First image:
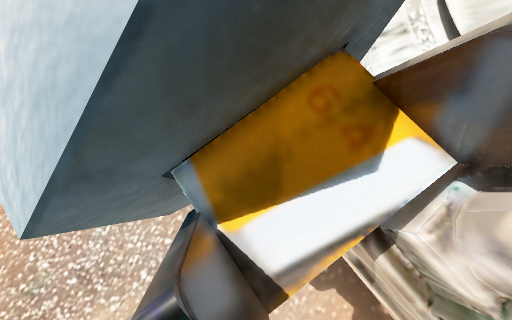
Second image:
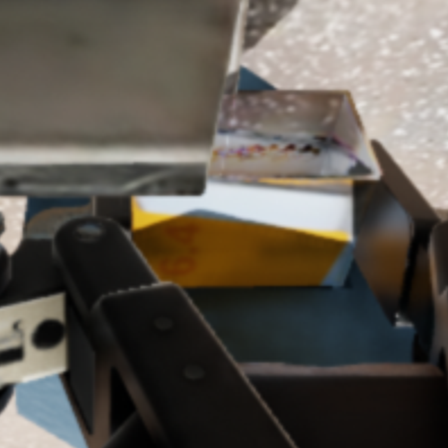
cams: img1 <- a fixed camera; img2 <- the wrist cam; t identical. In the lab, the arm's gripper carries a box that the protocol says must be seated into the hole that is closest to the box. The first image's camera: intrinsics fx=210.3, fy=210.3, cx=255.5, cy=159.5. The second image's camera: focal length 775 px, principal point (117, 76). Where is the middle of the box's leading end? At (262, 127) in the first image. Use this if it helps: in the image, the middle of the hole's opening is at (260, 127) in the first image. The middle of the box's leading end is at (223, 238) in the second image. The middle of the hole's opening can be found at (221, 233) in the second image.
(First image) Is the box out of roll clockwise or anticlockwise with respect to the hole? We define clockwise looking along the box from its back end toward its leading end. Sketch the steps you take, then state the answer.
Across its leading end, its midline runs from (192, 178) to (329, 77)
Matched to the hole, that would run from (190, 178) to (328, 79)
So it's rolled about 2° anticlockwise
So: Anticlockwise

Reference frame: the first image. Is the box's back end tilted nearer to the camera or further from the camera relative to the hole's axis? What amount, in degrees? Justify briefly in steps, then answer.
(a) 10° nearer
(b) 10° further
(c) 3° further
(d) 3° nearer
Leading end at (262, 127)
30 mm back along its center line: (332, 213)
If it were straight, that would be at (331, 213)
The difference has a component of 1.8 px nearer to the camera
At about 0.98 px/mm, that's 1.8 / 0.98 = 1.8 mm
Its back end leans asin(1.8 / 30) = 3° that way, so its leading end points further from the camera
So: d

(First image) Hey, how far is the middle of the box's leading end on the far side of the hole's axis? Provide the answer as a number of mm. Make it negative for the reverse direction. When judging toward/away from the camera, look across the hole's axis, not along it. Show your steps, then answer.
The first image: leading end at (262, 127), hole at (260, 127)
The second image: leading end at (223, 238), hole at (221, 233)
Let g be the gap along the axis, d the offset away from the first image's camera, and s the offset to the right in the first image
s ≈ 0.6 mm
In the first image it looks 0.3 mm out along the axis: 0.96 g + 0.26 d = 0.3
In the second image it looks -1.2 mm out along the axis: 0.67 g + 0.67 d - 0.32 s = -1.2
Solving: g = 1.0 mm, d = -2.5 mm
So: -2.5

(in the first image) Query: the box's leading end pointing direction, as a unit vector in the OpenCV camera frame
[-0.59, -0.77, 0.22]

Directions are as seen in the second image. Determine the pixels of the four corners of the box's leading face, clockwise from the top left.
(114, 196), (316, 195), (343, 285), (118, 287)

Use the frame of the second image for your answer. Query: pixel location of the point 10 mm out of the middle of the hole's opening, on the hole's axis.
(226, 203)

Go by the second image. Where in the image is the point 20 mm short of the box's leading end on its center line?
(235, 180)

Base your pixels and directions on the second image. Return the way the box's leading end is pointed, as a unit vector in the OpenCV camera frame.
[-0.04, 0.76, 0.65]

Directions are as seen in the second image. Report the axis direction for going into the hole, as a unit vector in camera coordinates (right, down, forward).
[-0.03, 0.80, 0.60]

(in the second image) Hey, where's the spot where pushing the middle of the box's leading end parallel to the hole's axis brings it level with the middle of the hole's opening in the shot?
(222, 241)

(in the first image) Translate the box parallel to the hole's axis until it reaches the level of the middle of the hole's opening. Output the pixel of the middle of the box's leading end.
(259, 124)
